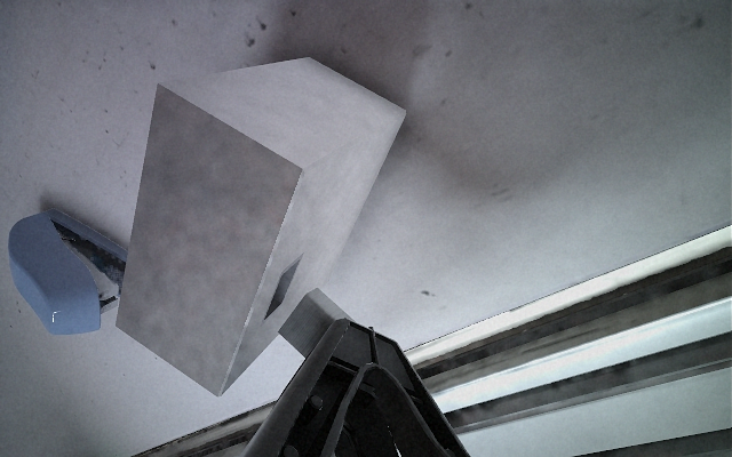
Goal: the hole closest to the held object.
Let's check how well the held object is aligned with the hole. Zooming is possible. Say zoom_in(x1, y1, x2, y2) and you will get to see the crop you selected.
zoom_in(220, 250, 350, 380)
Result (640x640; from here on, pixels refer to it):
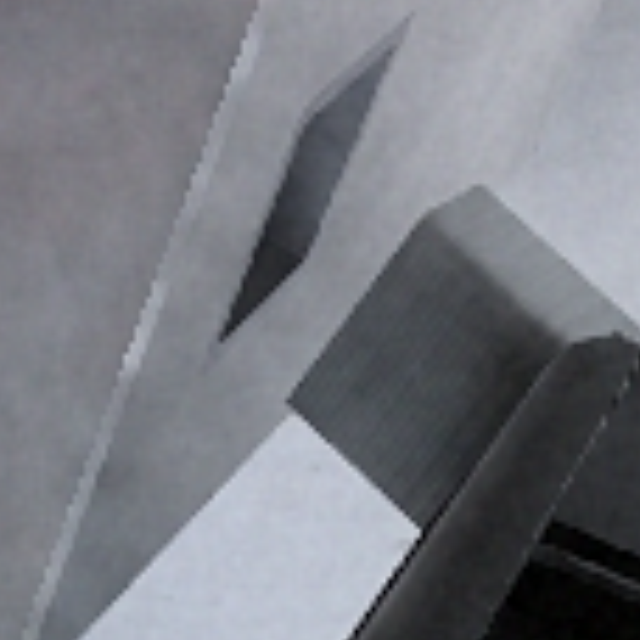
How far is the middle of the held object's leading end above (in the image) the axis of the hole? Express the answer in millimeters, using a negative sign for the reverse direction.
-1.9
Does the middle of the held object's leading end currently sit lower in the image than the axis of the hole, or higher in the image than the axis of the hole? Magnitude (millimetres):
1.9 mm lower
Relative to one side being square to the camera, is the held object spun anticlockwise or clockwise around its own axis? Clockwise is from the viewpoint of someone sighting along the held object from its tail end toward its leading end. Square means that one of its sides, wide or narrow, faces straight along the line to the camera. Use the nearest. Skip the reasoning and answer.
Anticlockwise
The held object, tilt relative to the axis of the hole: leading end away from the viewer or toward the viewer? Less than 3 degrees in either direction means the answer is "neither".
neither
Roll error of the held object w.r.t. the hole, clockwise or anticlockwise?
Clockwise
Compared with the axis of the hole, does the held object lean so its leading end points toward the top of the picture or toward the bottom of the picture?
Up
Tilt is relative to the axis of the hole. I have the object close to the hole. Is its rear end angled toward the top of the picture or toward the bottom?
Bottom
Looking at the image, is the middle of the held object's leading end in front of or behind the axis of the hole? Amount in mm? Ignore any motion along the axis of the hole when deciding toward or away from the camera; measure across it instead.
0.2 mm in front
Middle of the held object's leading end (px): (381, 293)
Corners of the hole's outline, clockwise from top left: (305, 122), (396, 41), (305, 261), (214, 350)
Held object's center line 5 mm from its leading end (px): (457, 364)
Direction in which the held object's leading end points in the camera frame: [-0.75, -0.64, 0.19]
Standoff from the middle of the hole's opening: 5.8 mm
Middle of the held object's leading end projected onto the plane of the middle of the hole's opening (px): (282, 230)
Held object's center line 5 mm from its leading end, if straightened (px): (468, 350)
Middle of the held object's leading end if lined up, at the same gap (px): (403, 259)
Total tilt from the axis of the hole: 10 degrees
